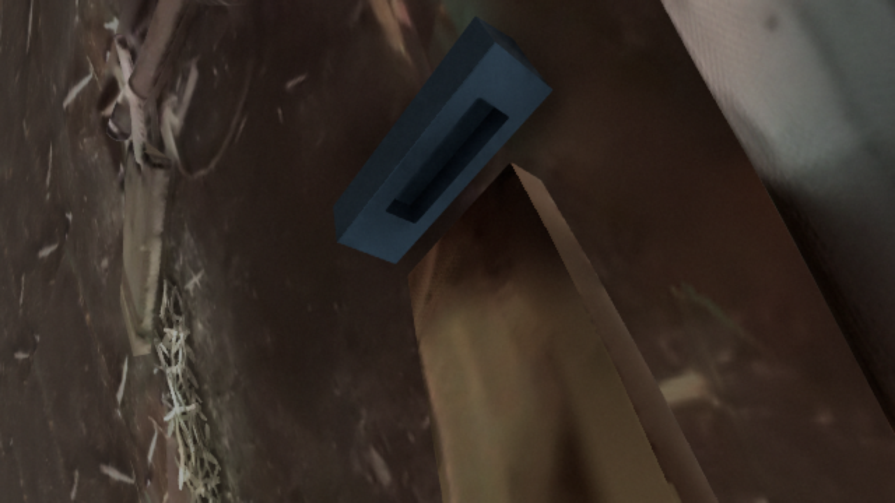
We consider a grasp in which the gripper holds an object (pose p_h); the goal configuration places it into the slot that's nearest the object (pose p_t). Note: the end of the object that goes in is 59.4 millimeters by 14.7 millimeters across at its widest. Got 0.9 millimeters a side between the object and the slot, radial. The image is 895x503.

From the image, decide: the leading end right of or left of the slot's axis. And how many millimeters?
0.0 mm
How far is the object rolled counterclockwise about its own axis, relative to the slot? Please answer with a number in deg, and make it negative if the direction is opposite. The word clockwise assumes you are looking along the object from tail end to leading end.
2.0
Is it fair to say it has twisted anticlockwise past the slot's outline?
Yes
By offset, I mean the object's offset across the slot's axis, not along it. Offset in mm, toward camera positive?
-2.4 mm
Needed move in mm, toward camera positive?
2.4 mm
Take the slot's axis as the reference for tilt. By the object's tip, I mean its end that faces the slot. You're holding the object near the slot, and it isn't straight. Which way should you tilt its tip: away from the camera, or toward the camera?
toward
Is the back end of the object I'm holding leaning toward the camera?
Yes.
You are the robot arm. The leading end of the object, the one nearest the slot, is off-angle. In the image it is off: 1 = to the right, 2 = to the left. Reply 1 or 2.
1
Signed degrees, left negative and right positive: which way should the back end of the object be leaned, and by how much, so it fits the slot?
+4.2°
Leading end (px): (468, 229)
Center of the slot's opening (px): (443, 166)
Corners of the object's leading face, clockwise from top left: (509, 158), (540, 178), (436, 288), (405, 275)
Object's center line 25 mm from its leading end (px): (482, 279)
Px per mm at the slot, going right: 2.5
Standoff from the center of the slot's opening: 36.0 mm
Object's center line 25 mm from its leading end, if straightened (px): (489, 282)
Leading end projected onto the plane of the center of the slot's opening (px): (445, 170)
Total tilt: 6.7°
